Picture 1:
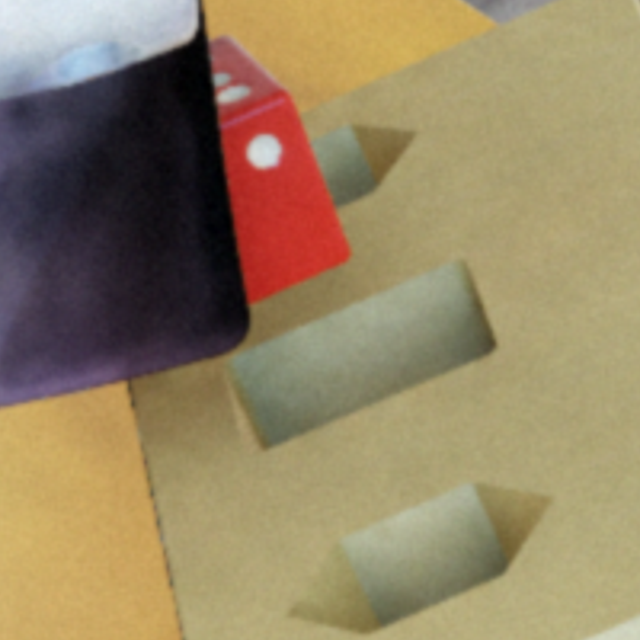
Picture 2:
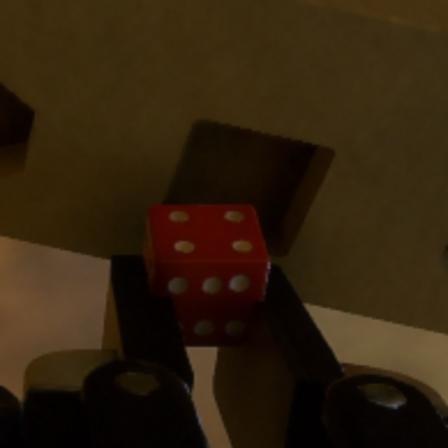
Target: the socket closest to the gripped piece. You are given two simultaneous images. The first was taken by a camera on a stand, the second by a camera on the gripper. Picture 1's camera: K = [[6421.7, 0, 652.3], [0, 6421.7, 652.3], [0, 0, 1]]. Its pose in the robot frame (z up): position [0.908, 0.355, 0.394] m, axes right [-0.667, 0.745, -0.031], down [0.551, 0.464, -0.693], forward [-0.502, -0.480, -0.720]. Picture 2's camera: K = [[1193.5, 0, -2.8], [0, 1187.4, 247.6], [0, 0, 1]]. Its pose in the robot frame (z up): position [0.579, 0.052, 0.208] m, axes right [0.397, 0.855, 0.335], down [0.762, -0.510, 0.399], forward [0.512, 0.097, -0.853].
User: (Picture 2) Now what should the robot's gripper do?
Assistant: Tilt the gripped piece's tail end 6° left and 2° farther from the camera, pivoting on its leading end. Twist it 12° clockwise, as seen from its tail end. Shift the gripped piece 7.1 mm right and 3.2 mm closer to the camera. Then slide it straight in.
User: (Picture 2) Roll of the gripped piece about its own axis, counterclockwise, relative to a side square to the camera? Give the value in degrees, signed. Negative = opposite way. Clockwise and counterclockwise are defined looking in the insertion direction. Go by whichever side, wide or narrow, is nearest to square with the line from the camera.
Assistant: -17
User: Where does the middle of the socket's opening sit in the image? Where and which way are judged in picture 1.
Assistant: x=357, y=355
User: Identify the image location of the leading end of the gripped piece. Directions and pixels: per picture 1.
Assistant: x=237, y=267
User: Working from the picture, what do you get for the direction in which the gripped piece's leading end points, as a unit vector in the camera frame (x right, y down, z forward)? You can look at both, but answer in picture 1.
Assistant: [0.29, 0.82, 0.49]
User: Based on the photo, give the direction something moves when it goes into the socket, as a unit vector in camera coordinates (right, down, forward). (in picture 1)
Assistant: [0.37, 0.83, 0.41]
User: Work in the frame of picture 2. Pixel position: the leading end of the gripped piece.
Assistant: x=195, y=245
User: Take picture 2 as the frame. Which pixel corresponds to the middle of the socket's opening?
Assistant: x=242, y=190
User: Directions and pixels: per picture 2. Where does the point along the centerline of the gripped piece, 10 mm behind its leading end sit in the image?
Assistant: x=205, y=286
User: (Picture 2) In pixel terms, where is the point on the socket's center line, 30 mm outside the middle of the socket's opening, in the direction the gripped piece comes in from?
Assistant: x=257, y=325
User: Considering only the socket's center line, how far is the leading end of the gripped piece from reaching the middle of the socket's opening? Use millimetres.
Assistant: 8.1 mm
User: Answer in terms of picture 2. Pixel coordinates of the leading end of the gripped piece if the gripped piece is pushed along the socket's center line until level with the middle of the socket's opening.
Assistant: x=193, y=213
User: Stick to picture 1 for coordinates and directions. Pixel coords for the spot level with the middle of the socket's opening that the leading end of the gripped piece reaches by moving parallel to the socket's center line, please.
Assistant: x=280, y=360
